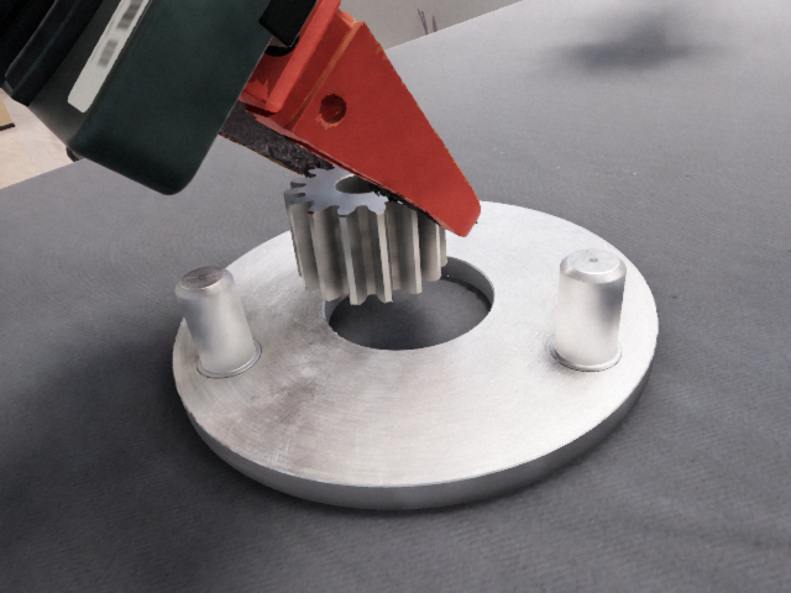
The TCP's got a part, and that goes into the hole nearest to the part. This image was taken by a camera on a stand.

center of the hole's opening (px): (407, 296)
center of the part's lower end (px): (372, 266)
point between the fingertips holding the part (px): (392, 209)
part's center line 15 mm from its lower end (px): (367, 218)
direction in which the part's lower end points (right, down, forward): [0.08, 0.85, 0.52]
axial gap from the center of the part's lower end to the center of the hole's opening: 11 mm
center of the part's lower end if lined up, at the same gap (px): (404, 263)
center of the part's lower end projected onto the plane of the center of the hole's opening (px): (377, 298)
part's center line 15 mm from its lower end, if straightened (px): (365, 219)
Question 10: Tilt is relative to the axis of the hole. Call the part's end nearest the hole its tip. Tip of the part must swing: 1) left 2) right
2
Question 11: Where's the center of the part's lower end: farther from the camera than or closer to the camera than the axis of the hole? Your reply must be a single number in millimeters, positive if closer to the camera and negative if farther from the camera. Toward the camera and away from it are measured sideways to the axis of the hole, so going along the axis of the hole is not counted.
-1
